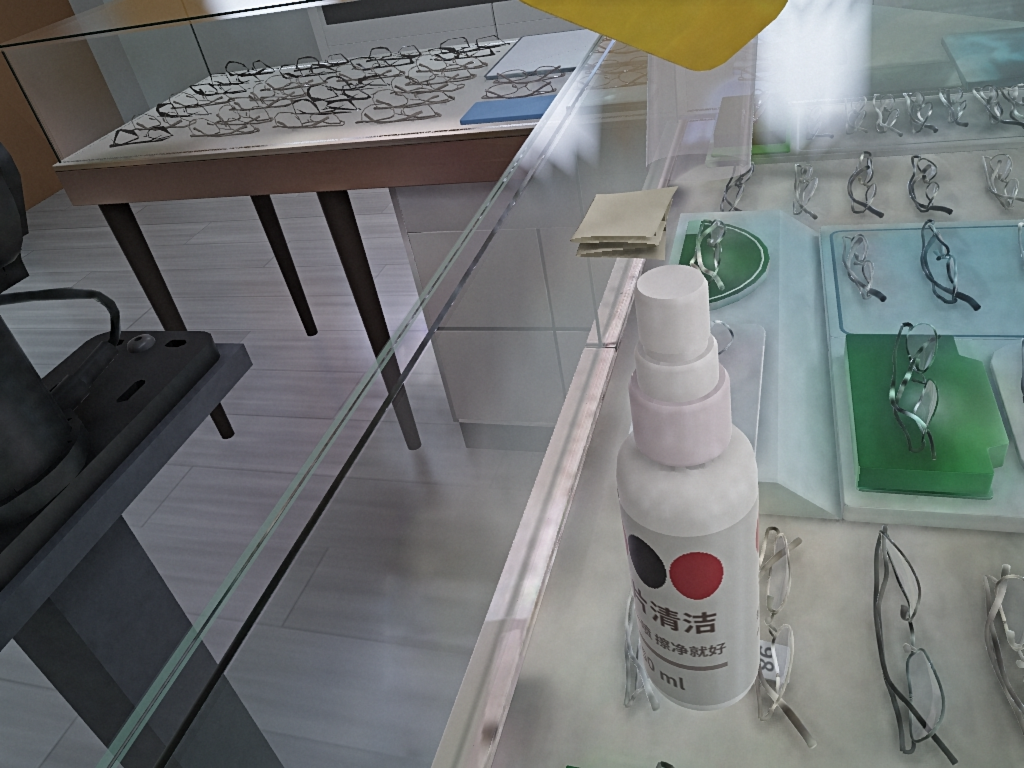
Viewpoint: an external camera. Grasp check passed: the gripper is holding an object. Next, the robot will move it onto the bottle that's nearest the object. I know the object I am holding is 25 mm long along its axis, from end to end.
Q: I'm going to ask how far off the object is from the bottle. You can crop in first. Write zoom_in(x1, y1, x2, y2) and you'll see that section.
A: zoom_in(520, 50, 830, 360)
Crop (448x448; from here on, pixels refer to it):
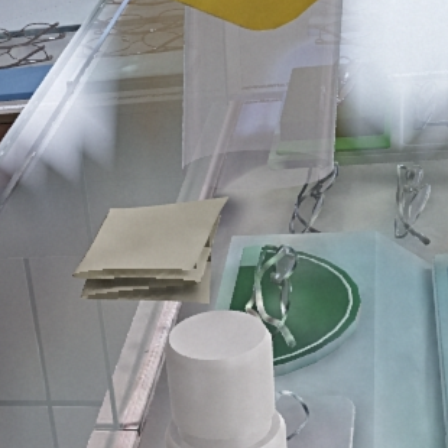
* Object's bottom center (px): [256, 168]
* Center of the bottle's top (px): [217, 333]
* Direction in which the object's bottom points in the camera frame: [0.08, 0.87, 0.49]
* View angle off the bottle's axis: 60°
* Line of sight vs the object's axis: 75°
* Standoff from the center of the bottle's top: 19 mm
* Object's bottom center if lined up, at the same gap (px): [206, 182]
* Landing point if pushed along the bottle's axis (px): [263, 320]

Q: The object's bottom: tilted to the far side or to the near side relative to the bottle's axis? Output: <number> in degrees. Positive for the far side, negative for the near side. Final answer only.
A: -7

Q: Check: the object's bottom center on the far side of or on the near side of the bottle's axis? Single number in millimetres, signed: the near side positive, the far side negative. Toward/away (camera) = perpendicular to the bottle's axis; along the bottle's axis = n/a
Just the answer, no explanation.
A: -2

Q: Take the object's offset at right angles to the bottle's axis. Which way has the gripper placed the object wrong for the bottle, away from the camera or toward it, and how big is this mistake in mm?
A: Away from the camera, 2 mm.

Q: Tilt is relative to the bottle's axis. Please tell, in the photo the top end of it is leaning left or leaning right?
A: right
